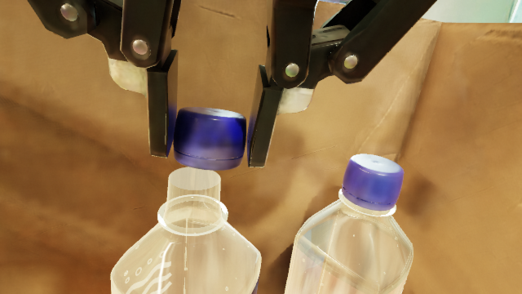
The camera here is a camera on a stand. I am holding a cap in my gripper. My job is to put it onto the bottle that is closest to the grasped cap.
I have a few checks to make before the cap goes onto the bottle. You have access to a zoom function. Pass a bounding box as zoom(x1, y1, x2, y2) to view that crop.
zoom(140, 90, 280, 230)
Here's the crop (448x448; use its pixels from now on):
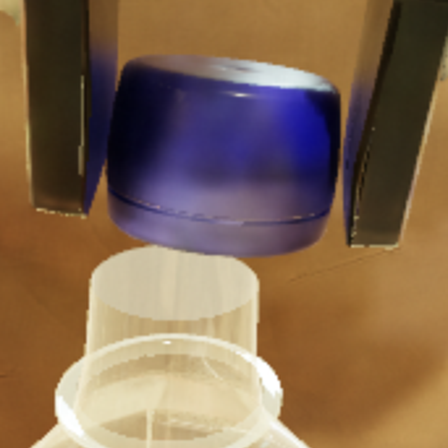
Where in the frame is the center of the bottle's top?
(175, 279)
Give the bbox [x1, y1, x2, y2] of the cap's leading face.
[106, 195, 324, 259]
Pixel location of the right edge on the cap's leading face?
(325, 233)
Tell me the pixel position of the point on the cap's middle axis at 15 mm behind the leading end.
(229, 118)
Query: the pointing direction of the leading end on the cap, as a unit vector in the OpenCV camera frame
[-0.14, 0.97, 0.21]
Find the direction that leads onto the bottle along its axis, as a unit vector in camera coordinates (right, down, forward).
[-0.12, 0.93, 0.34]
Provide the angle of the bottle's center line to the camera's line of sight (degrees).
63
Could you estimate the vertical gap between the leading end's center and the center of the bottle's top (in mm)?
8.1
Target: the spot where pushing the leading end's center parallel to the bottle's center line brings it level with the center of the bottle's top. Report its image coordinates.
(215, 276)
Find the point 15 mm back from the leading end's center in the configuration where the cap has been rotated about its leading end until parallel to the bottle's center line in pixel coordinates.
(224, 121)
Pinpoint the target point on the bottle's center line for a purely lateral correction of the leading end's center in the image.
(177, 226)
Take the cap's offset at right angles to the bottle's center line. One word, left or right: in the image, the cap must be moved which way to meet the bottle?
left
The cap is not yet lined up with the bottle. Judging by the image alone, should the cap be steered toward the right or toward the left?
Toward the left
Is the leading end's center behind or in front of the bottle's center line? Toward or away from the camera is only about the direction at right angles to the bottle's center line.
behind
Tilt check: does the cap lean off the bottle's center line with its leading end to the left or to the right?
left
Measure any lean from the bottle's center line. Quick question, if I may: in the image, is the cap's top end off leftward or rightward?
It is off 3° rightward.
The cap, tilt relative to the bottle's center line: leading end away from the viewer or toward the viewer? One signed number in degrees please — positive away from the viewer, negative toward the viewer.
-7
